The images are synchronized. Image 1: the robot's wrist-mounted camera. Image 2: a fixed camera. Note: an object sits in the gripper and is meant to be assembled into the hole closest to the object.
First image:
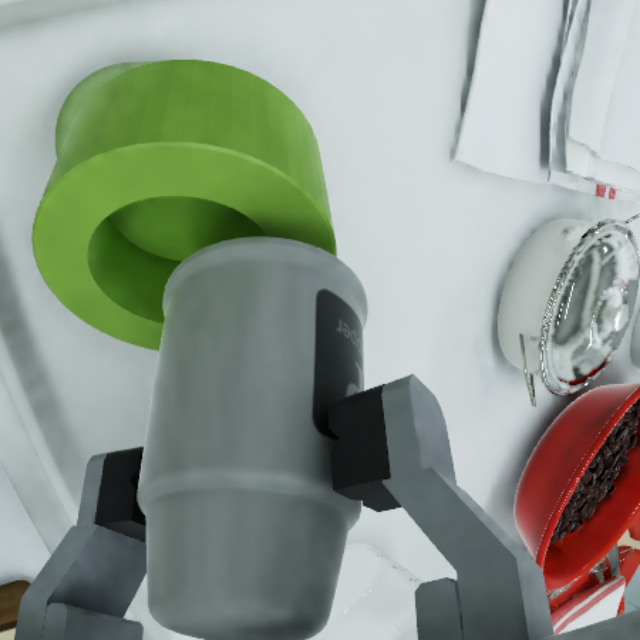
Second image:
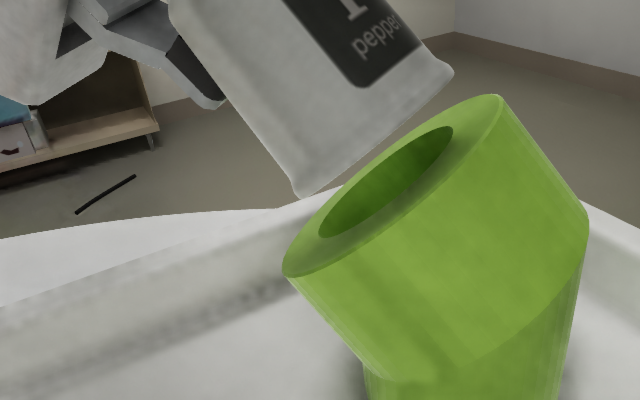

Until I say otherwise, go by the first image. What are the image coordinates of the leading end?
(265, 308)

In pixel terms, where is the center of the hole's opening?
(182, 268)

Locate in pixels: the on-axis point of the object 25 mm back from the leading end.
(258, 401)

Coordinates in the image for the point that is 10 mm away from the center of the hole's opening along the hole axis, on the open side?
(179, 299)

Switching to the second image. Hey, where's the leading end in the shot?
(375, 138)

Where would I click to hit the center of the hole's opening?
(382, 180)

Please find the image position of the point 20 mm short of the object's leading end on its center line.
(321, 71)

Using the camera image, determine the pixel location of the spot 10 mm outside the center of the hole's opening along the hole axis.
(359, 153)

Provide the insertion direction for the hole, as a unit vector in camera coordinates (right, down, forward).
[0.64, 0.75, 0.16]

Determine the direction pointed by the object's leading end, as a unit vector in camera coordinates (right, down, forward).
[0.64, 0.76, 0.08]

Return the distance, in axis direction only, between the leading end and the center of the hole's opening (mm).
13.1

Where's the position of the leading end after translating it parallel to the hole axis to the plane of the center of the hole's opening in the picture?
(409, 180)

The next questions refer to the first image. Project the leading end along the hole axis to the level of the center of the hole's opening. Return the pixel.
(263, 266)

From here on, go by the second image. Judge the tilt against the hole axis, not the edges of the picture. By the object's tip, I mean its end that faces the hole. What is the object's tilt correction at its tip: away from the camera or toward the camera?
The tip needs 5° away from the camera.

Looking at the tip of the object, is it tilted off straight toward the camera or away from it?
Toward

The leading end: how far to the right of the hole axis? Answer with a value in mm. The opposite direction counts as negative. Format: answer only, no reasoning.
5.4

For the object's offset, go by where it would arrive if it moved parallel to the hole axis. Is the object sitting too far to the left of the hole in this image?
No

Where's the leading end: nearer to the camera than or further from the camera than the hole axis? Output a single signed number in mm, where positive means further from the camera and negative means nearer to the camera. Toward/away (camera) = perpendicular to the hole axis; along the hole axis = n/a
-18.9

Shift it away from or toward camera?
Away

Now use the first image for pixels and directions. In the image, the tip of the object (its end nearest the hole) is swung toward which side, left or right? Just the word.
right

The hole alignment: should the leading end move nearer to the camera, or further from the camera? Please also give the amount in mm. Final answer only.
1.6 mm further

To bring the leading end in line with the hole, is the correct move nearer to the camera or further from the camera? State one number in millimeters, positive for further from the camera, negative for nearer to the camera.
1.6
